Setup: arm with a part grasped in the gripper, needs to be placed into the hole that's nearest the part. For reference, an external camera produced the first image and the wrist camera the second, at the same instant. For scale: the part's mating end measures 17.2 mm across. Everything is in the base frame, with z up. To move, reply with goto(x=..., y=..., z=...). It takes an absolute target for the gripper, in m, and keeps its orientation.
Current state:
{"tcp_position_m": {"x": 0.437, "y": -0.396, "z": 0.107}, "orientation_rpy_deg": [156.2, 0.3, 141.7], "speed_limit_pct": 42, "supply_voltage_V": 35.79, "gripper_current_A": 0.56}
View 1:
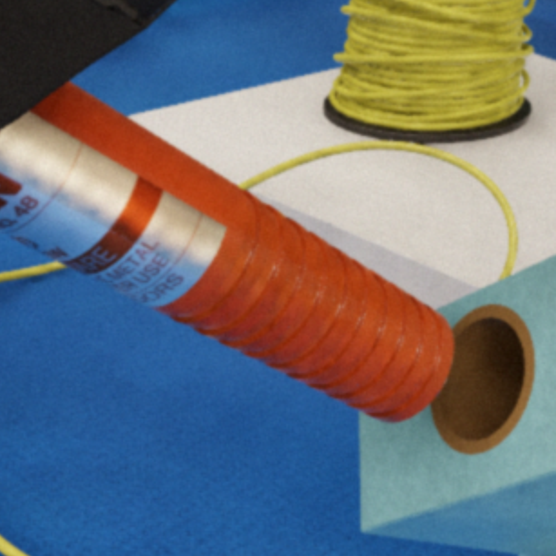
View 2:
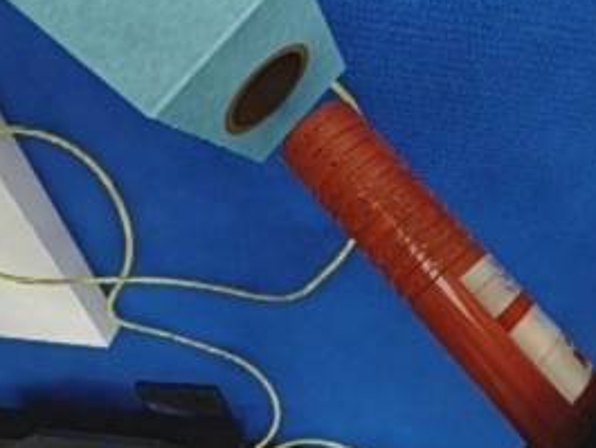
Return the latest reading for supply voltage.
35.79 V

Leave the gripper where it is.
goto(x=0.437, y=-0.396, z=0.107)
